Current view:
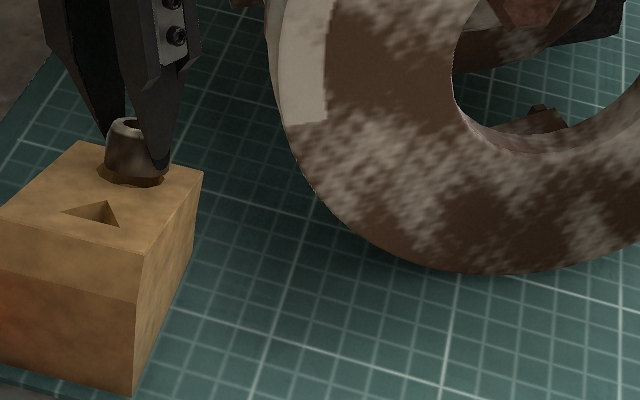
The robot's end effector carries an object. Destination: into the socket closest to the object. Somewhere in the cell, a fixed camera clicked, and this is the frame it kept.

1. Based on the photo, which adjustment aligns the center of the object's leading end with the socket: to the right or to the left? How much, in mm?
1.4 mm left

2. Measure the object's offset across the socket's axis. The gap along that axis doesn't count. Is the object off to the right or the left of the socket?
It's off to the right.

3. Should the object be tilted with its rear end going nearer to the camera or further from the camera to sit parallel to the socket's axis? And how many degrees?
5° nearer

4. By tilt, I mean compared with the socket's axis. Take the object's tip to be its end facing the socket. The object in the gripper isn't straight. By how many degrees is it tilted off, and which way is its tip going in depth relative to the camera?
5°, tip toward the camera

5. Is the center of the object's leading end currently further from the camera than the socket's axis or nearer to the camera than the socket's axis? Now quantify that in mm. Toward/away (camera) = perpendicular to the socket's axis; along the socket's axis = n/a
2.8 mm nearer

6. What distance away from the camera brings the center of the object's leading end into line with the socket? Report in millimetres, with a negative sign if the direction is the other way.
2.8

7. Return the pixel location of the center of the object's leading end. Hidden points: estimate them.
(136, 167)

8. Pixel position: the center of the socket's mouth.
(130, 174)

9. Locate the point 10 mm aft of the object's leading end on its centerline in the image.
(140, 134)

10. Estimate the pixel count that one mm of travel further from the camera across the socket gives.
1.3

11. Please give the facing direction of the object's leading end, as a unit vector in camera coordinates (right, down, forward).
[-0.16, 0.94, 0.31]

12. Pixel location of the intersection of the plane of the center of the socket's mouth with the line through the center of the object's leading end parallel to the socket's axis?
(134, 178)

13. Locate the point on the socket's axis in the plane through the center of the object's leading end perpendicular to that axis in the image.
(132, 162)
